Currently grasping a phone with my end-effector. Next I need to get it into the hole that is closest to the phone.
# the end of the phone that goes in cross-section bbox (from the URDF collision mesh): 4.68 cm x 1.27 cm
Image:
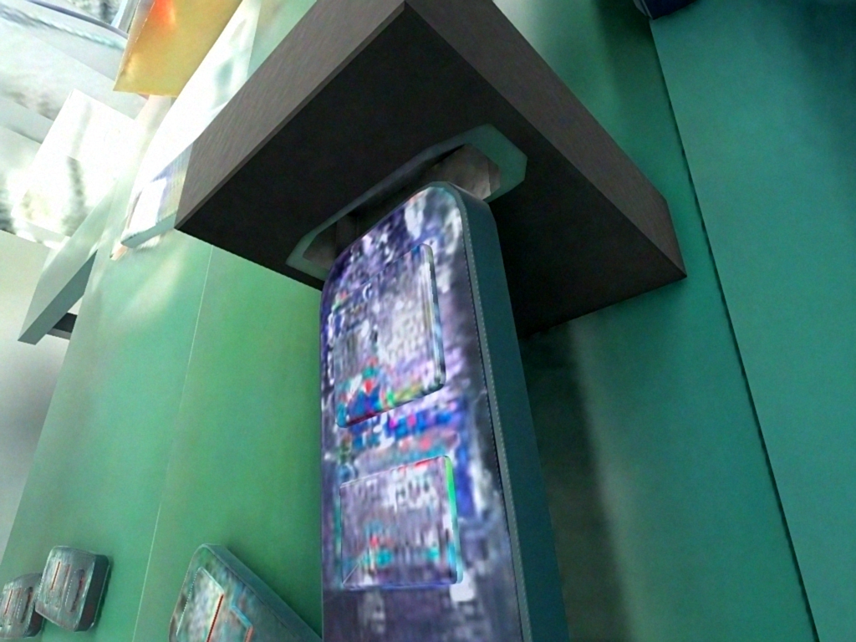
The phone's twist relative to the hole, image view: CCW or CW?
CCW
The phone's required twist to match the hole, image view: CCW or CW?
CW
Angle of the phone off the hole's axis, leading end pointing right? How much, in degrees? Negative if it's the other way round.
-4
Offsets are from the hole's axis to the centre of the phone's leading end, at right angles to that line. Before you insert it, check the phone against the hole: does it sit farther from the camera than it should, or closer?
Closer
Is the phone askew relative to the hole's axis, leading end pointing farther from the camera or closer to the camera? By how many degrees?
closer, 3 degrees
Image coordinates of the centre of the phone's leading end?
(394, 227)
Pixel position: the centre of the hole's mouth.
(393, 219)
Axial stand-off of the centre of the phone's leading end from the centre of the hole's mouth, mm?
2.5 mm
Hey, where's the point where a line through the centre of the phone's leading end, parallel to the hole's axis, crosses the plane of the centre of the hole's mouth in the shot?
(394, 217)
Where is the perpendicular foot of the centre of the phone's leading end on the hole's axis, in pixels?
(393, 229)
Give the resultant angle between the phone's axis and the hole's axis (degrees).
5 degrees
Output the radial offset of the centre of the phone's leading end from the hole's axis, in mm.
0.9 mm
